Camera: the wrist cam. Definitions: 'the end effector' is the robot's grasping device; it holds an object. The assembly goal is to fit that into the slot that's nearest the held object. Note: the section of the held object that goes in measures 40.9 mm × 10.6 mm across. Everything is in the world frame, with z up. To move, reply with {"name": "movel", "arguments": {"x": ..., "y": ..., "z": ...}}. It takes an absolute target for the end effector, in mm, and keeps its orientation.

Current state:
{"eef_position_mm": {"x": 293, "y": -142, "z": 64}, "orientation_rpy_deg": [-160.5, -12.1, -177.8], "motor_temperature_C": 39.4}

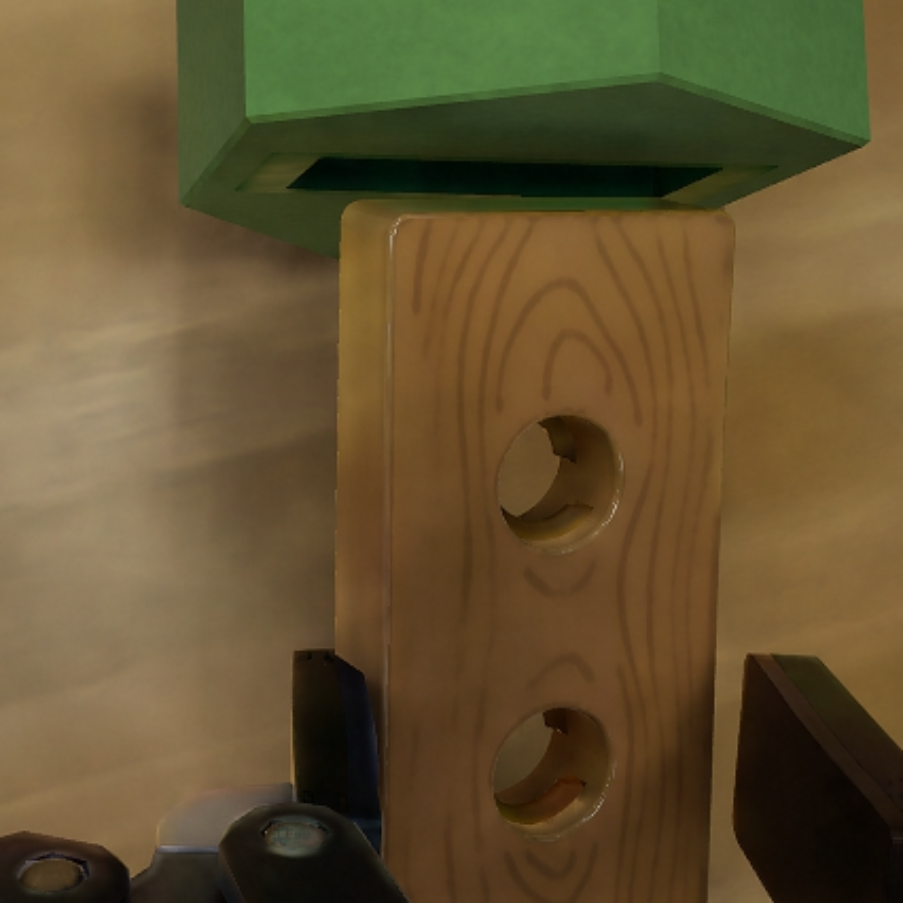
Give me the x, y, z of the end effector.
{"x": 293, "y": -142, "z": 64}
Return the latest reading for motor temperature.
39.4 C
